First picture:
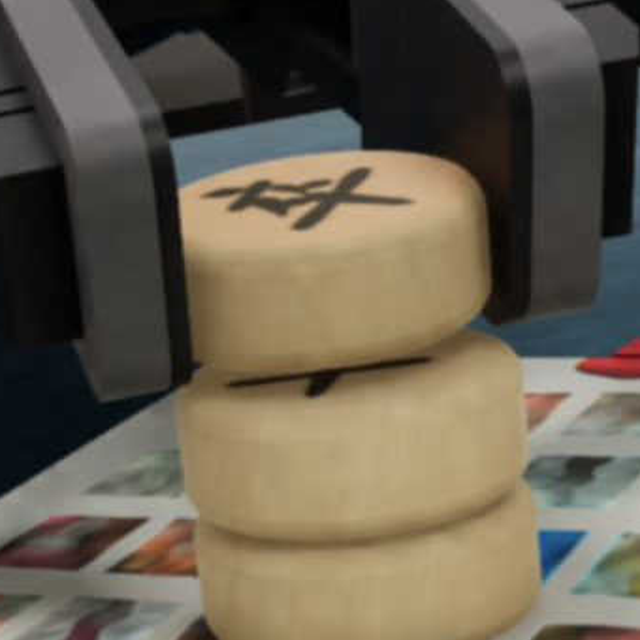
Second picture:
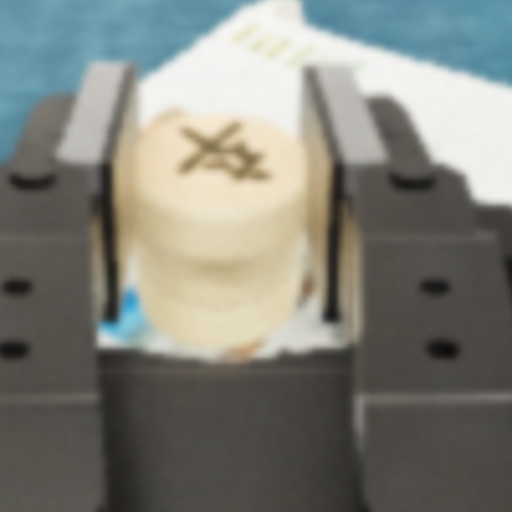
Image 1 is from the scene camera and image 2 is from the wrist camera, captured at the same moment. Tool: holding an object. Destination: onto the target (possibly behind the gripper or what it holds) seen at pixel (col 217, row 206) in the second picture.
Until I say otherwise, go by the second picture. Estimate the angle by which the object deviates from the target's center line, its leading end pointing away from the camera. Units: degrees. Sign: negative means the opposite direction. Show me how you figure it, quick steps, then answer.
If it were straight, the object would be seen about 46° from end-on
It's seen about 52° from end-on
Its tail end leans 52 - 46 = 6° away from the camera, so its leading end points toward the camera
=> -6
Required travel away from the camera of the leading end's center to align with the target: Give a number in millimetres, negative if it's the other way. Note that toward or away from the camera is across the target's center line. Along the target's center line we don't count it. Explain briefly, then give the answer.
The second picture: leading end at (220, 211), target at (217, 206)
The first picture: leading end at (320, 318), target at (342, 362)
Let g be the gap along the axis, d the offset away from the second picture's camera, and s the offset to the right in the second picture
s ≈ 0.4 mm
In the second picture it looks -0.7 mm out along the axis: 0.73 g + 0.69 d = -0.7
In the first picture it looks 3.5 mm out along the axis: 0.97 g - 0.25 d - 0.06 s = 3.5
Solving: g = 2.6 mm, d = -3.8 mm
=> 3.8
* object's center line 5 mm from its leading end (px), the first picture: (313, 255)
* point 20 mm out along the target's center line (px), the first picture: (311, 93)
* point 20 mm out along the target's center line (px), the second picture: (216, 101)
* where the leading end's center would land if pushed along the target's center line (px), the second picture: (220, 224)
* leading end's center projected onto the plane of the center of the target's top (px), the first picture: (323, 352)
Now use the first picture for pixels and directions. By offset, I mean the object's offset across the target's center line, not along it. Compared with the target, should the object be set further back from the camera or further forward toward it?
Further forward
